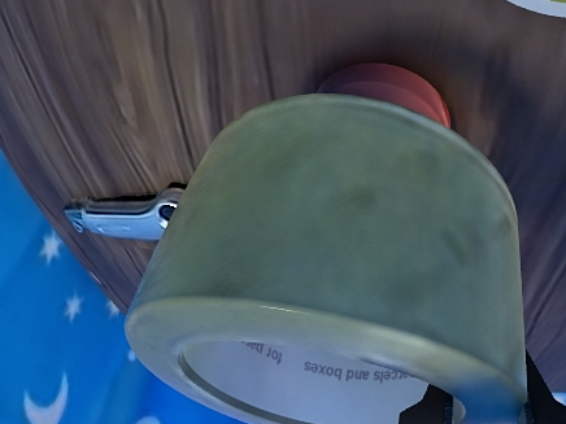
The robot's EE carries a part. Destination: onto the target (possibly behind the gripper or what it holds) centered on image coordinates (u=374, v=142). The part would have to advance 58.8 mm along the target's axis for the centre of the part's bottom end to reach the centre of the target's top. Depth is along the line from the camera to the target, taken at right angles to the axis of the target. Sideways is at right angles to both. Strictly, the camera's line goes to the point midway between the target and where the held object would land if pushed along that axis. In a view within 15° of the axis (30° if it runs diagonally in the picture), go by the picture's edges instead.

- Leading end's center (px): [352, 228]
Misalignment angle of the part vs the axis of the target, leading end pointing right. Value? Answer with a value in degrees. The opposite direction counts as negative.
-0.4
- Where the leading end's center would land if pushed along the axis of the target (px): [380, 123]
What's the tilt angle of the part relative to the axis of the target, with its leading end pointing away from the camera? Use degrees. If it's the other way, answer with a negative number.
1.8
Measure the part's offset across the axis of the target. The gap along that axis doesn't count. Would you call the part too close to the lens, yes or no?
Yes
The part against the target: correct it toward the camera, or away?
away
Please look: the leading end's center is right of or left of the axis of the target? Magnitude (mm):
Right, 0.3 mm
